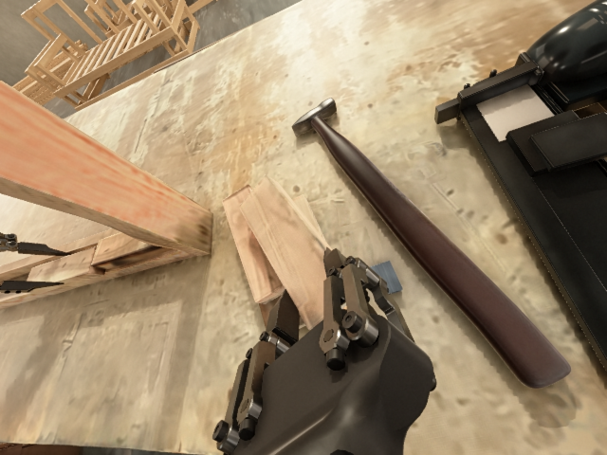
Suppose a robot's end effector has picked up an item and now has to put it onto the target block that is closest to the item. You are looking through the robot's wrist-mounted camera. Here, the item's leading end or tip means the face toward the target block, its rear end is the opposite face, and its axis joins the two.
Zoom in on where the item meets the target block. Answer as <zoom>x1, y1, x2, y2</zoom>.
<zoom>150, 110, 420, 380</zoom>
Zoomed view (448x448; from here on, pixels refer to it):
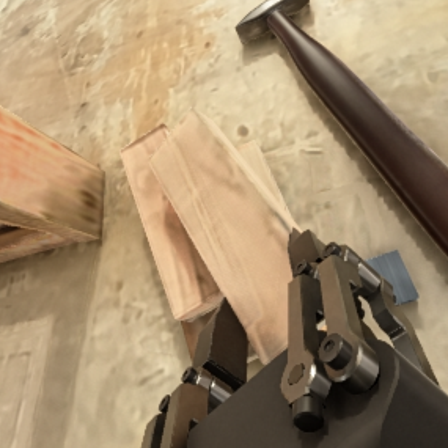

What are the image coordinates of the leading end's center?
x=243, y=220

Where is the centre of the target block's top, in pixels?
x=261, y=233

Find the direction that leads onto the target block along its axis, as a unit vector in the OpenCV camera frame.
[0.31, 0.38, 0.87]

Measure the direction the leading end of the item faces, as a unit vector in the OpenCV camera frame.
[0.52, 0.24, 0.82]

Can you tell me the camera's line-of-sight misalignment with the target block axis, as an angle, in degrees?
24°

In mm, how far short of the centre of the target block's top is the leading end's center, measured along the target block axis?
Can't tell exactly at this size: roughly 28 to 55 mm. A closer look would settle it.

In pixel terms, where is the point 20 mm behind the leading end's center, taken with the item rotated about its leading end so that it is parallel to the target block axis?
x=231, y=209

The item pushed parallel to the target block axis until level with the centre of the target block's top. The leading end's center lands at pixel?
x=259, y=236

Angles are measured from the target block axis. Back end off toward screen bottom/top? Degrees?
Toward screen bottom, 7°

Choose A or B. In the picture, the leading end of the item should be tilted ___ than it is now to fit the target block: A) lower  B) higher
A

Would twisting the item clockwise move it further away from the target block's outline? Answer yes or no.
No

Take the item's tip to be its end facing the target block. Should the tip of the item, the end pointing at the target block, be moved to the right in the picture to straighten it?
No
